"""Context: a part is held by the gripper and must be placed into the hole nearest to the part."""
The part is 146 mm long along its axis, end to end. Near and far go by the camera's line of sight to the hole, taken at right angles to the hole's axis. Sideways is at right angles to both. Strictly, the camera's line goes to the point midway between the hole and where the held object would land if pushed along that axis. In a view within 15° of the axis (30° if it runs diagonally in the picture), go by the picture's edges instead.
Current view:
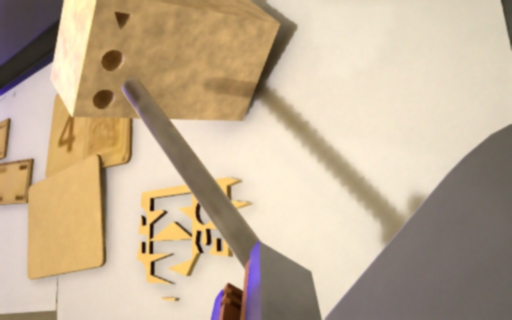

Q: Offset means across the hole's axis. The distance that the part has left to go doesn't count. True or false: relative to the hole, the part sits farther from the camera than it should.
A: True
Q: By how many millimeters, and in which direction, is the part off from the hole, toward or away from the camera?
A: 6 mm away from the camera
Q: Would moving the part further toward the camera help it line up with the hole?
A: Yes
